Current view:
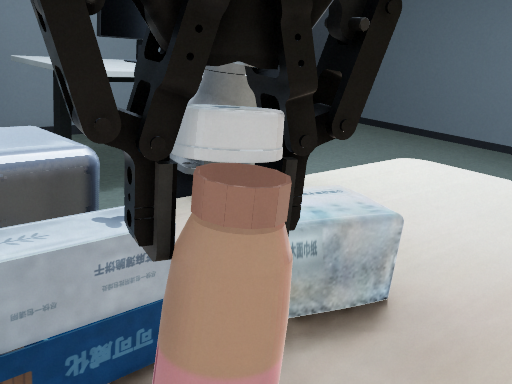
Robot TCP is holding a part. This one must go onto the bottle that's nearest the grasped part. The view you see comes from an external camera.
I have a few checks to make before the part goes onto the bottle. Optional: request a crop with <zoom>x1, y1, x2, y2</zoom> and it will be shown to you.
<zoom>100, 50, 360, 310</zoom>
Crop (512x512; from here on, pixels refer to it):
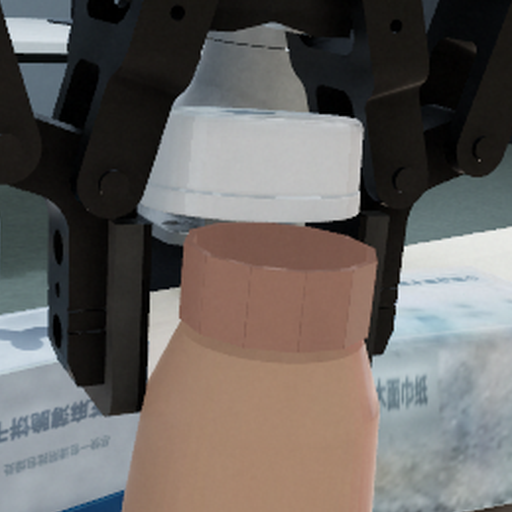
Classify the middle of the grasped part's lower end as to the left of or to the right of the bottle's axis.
left
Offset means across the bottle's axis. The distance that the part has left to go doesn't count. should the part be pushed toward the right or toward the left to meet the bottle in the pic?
toward the right
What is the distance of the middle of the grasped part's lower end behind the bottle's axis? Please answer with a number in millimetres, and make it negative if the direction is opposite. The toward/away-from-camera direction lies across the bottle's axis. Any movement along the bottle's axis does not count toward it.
9.5
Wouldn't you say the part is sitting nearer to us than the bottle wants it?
No
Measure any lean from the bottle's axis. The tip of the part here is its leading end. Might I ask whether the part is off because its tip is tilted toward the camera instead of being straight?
Yes
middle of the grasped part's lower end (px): (249, 206)
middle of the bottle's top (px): (281, 244)
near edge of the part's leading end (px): (246, 221)
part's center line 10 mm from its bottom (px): (252, 153)
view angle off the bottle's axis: 76°
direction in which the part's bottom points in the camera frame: [-0.06, 0.98, 0.19]
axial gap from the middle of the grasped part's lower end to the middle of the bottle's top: 4.2 mm
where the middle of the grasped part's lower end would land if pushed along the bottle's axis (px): (247, 228)
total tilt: 5°
